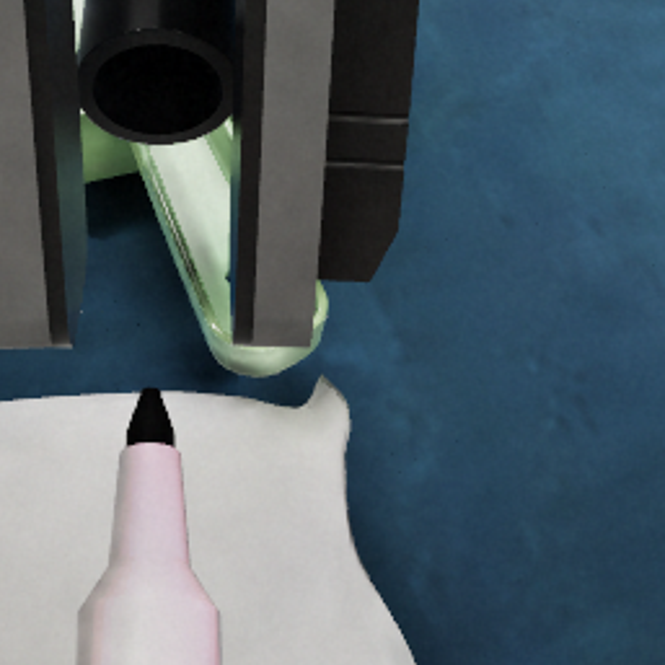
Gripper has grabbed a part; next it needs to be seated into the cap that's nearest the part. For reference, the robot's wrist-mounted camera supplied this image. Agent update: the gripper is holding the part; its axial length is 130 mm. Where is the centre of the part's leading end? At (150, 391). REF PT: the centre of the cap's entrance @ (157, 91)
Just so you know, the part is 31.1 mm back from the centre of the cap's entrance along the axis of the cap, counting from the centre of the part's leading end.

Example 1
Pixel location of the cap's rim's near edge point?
(158, 44)
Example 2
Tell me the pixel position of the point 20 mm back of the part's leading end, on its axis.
(148, 615)
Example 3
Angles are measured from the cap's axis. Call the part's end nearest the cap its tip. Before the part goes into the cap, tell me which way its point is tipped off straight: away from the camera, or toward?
Toward
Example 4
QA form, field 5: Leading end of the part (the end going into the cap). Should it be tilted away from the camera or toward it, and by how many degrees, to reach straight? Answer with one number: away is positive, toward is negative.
7°
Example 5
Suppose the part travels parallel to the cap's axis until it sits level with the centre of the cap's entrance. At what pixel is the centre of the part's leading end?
(158, 128)
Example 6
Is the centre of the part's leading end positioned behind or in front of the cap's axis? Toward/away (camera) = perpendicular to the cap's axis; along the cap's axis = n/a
behind
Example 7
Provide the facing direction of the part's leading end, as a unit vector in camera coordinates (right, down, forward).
[0.01, -0.95, 0.30]
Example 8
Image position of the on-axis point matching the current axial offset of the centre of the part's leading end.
(149, 357)
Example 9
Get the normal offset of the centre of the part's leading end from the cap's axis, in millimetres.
5.2 mm
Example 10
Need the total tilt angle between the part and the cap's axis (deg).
7°
